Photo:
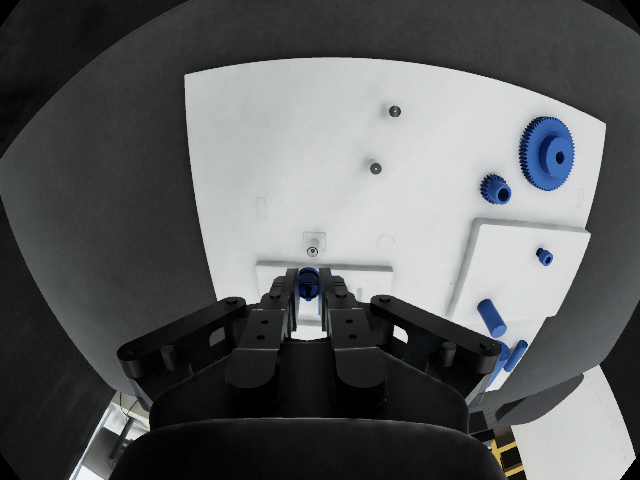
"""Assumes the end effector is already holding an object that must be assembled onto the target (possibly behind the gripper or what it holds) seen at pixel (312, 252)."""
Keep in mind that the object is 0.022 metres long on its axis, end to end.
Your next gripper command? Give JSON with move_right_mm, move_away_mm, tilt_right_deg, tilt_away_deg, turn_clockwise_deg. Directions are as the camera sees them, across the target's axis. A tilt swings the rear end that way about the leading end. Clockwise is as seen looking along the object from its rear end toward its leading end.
{"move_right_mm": -1.0, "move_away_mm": 3.1, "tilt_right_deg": -7, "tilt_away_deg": 0, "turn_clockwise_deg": 0}
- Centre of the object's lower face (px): (308, 276)
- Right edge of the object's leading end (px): (319, 278)
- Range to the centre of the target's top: 19.8 cm
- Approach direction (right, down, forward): [0.09, -0.44, 0.89]
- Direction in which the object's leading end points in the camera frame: [-0.03, -0.47, 0.88]
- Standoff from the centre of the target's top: 36.0 mm
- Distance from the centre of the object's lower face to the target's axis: 3.3 mm
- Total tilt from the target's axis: 7 deg
